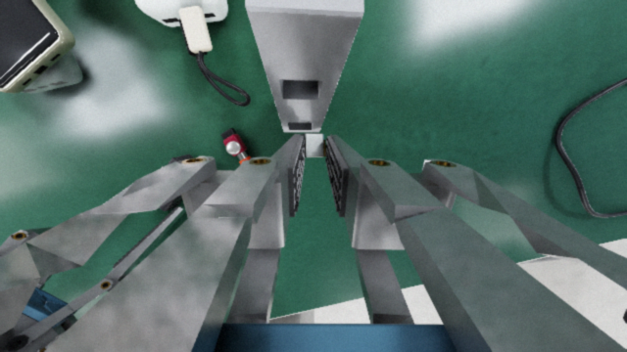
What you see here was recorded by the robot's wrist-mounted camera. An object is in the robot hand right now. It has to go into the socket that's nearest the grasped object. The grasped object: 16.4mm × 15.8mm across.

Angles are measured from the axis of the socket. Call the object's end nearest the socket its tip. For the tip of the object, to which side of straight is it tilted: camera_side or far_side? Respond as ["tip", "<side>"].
["tip", "camera_side"]
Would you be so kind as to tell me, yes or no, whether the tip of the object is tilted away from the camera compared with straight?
No
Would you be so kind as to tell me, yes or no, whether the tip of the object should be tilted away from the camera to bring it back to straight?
Yes
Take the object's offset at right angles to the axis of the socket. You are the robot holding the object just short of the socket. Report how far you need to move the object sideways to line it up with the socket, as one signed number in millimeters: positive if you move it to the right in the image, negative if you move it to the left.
-8.1 mm
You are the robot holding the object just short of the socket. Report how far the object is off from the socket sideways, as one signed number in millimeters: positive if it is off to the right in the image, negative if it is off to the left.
+8.1 mm
